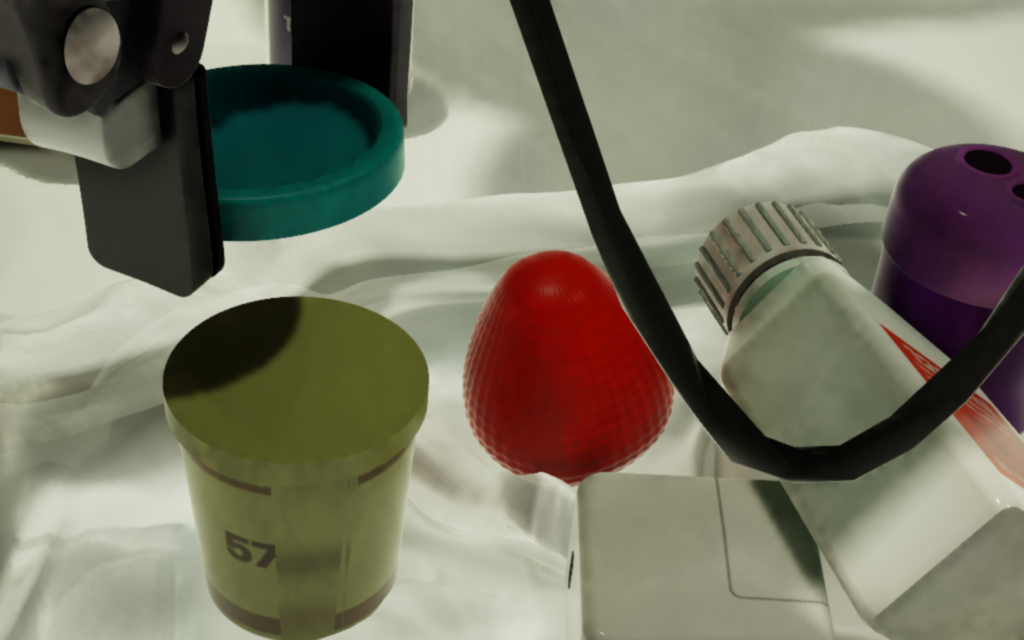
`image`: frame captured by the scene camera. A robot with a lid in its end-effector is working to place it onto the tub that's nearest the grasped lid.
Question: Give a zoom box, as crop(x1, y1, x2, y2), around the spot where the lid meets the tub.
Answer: crop(0, 0, 520, 520)
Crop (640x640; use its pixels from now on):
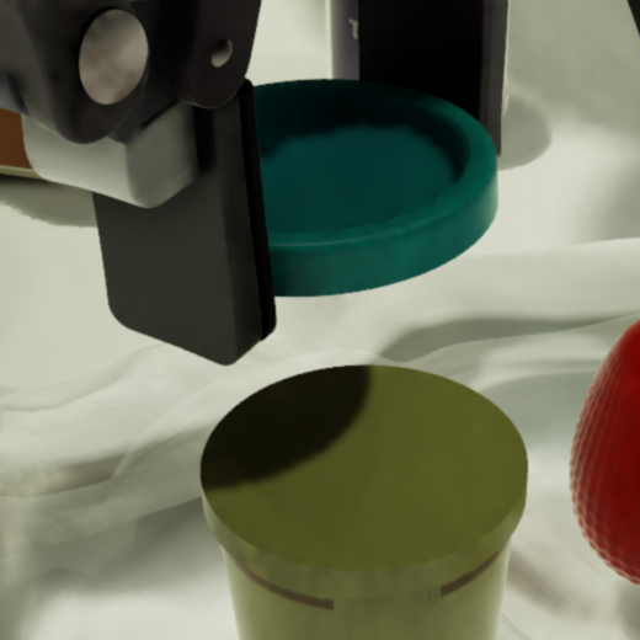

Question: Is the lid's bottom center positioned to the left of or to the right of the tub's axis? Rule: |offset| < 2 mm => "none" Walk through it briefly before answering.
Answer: Bottom at (317, 203), tub at (366, 459)
Gap along the axis ≈ 30.9 mm
Pushed straight on, it lands at (325, 380)
Its miss has a component of 38.8 px to the left
Scale that way ≈ 6.9 px/mm
Offset = 38.8 / 6.9 = 5.6 mm
Answer: Left

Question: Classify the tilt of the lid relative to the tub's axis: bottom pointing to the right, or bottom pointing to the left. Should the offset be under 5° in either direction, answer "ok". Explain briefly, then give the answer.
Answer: Bottom at (317, 203)
10 mm back along its center line: (311, 138)
If it were straight, that would be at (315, 139)
The difference has a component of 4.3 px to the left
At about 7.44 px/mm, that's 4.3 / 7.44 = 0.6 mm
Its upper end leans asin(0.6 / 10) = 3° that way, so its bottom points to the right
Answer: ok

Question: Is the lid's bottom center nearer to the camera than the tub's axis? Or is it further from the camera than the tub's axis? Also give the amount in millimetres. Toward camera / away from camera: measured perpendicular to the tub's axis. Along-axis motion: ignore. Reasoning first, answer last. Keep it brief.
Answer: Bottom at (317, 203), tub at (366, 459)
Gap along the axis ≈ 30.9 mm
Pushed straight on, it lands at (325, 380)
Its miss has a component of 80.0 px further from the camera
Scale that way ≈ 4.17 px/mm
Offset = 80.0 / 4.17 = 19.2 mm
Answer: Further, 19.2 mm

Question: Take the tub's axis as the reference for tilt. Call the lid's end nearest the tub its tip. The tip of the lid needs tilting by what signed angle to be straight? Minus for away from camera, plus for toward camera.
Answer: -2°

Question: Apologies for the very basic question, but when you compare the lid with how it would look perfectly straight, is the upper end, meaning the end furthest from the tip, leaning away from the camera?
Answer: Yes
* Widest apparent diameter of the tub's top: 324 px
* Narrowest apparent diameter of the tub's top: 201 px
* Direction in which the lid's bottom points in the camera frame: [-0.01, 0.82, 0.58]
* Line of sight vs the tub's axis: 51°
